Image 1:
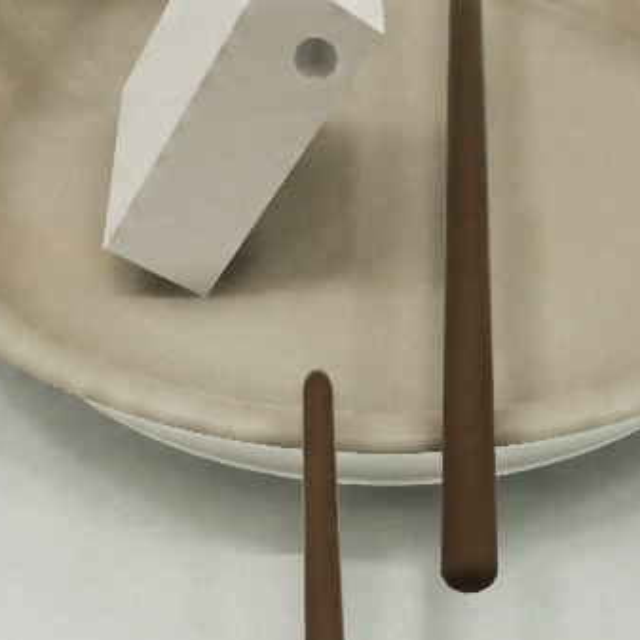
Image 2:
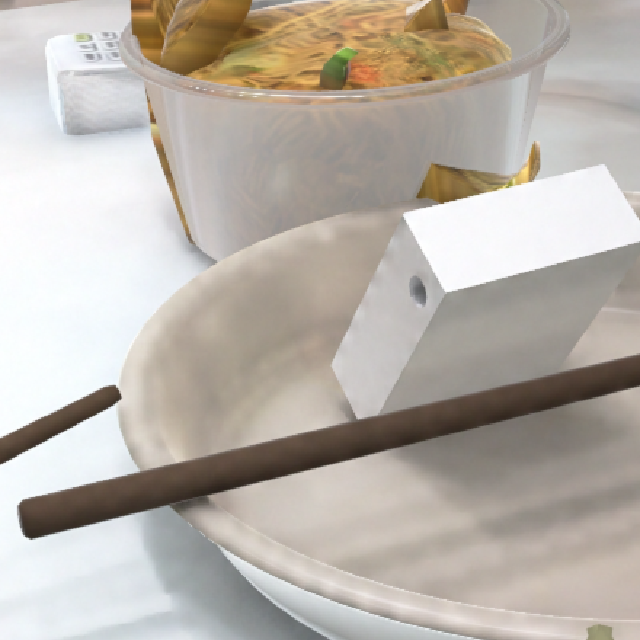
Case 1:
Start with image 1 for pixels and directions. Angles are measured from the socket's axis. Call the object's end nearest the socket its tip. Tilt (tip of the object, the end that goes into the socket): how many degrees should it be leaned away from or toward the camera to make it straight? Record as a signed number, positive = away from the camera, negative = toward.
13°
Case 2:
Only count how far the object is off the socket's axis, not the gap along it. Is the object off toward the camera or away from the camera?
away from the camera
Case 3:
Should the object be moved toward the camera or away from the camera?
toward the camera
